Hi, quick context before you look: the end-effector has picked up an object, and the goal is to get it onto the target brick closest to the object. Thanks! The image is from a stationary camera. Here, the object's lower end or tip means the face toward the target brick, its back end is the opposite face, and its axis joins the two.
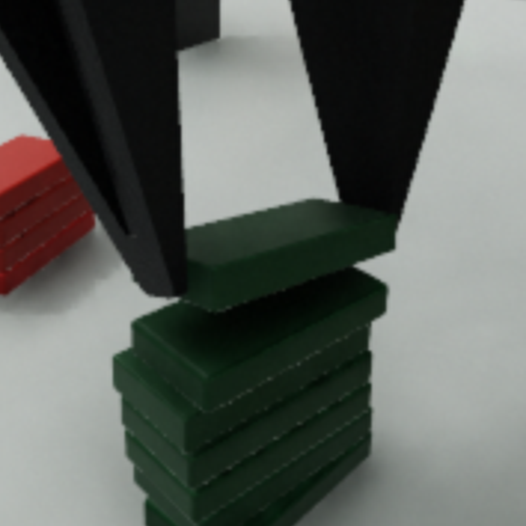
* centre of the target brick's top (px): (268, 300)
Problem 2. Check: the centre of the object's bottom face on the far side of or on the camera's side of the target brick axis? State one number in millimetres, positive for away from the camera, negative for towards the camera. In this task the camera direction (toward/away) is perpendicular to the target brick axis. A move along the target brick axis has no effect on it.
-0.1
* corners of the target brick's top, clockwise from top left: (126, 318), (312, 240), (393, 283), (206, 382)
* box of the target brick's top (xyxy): [126, 240, 393, 382]
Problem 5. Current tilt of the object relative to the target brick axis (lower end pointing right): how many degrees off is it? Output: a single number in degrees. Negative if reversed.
3
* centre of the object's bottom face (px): (273, 265)
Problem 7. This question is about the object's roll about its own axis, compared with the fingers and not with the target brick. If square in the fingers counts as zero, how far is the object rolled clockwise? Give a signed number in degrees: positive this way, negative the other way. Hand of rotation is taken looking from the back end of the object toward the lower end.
-6
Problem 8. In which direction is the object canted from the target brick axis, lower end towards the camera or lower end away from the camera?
towards
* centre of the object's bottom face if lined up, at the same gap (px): (269, 265)
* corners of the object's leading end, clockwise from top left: (130, 282), (314, 230), (397, 250), (215, 314)
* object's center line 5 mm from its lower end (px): (272, 237)
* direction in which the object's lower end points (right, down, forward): [0.00, 0.99, 0.16]
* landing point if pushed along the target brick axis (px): (271, 300)
